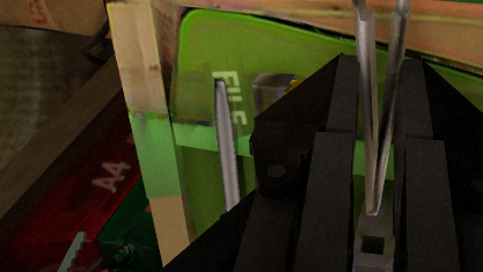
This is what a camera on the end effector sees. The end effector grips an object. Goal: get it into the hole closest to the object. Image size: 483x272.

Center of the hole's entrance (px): (372, 244)
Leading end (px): (373, 209)
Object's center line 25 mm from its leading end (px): (375, 159)
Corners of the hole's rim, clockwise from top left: (362, 235), (384, 237), (383, 255), (359, 252)
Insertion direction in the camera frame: [0.00, 0.89, 0.45]
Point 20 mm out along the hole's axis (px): (373, 204)
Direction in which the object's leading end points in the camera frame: [0.00, 0.82, 0.57]
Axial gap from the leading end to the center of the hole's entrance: 19.1 mm
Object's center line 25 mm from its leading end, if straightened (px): (375, 152)
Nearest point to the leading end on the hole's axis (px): (373, 206)
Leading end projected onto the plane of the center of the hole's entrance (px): (372, 248)

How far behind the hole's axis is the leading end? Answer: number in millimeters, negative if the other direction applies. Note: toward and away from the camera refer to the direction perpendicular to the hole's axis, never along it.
-1.5

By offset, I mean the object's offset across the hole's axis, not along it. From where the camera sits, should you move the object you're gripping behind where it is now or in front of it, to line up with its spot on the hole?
Behind

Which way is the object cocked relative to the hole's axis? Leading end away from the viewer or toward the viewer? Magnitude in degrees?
8° away

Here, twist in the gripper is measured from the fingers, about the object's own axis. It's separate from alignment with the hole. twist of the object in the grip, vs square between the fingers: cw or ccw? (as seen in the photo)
cw

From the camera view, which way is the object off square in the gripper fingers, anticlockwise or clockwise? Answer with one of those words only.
clockwise

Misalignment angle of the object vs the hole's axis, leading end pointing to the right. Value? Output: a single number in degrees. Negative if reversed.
-1

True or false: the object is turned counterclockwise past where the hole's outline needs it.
False

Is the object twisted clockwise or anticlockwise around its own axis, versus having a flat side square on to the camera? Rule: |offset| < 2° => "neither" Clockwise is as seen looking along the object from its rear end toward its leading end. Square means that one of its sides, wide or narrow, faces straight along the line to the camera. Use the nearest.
Clockwise
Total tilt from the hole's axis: 8°
